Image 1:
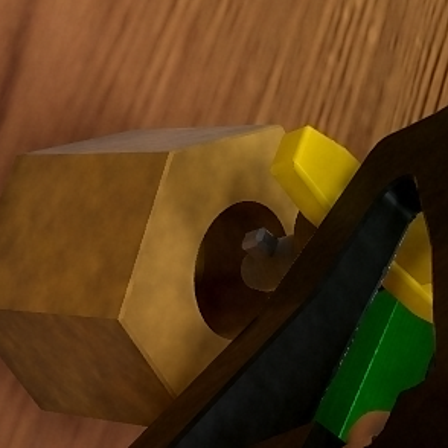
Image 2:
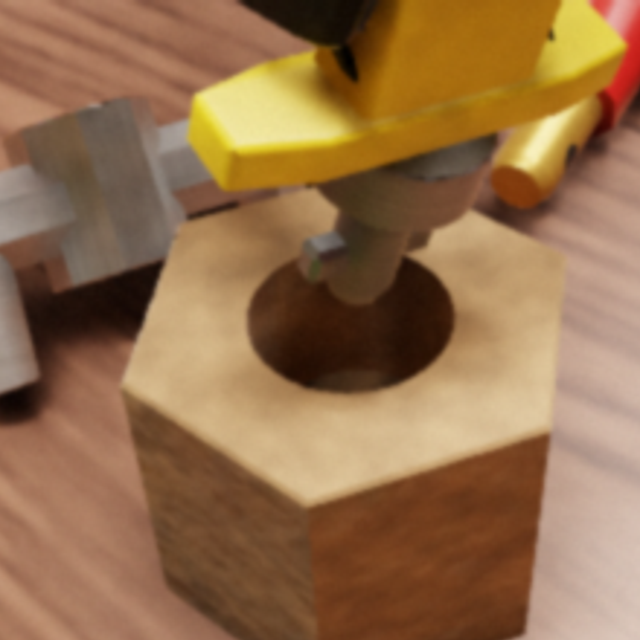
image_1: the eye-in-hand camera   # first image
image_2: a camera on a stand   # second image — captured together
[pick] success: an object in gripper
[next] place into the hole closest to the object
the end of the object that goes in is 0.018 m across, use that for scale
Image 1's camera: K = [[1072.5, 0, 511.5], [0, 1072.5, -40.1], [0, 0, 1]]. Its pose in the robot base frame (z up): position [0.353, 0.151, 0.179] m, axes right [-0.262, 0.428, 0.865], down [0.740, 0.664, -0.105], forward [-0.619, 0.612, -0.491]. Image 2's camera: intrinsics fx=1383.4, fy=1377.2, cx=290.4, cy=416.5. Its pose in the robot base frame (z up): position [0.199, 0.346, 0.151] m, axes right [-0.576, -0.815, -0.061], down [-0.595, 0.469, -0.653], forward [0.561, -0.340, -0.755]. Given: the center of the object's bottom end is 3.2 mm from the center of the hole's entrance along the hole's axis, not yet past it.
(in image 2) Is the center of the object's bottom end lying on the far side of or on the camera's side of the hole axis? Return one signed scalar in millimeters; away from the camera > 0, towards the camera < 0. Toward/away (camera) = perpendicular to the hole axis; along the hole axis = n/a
1
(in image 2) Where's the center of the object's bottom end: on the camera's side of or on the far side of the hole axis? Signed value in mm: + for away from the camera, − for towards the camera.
1
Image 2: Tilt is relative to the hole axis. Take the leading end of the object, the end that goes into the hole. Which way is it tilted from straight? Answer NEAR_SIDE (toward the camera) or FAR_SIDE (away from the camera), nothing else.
FAR_SIDE
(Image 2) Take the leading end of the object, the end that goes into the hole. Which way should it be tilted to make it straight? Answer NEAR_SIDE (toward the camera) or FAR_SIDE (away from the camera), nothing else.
NEAR_SIDE
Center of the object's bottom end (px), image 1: [252, 271]
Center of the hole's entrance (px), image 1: [244, 269]
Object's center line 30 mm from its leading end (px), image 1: [386, 230]
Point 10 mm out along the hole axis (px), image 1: [288, 271]
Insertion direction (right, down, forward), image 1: [-0.86, 0.10, 0.49]
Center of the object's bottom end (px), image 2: [353, 286]
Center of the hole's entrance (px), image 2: [350, 316]
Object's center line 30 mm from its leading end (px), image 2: [421, 77]
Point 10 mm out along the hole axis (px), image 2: [347, 250]
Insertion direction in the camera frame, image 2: [0.06, 0.65, 0.76]
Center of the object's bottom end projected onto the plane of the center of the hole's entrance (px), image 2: [353, 306]
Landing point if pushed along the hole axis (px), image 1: [238, 270]
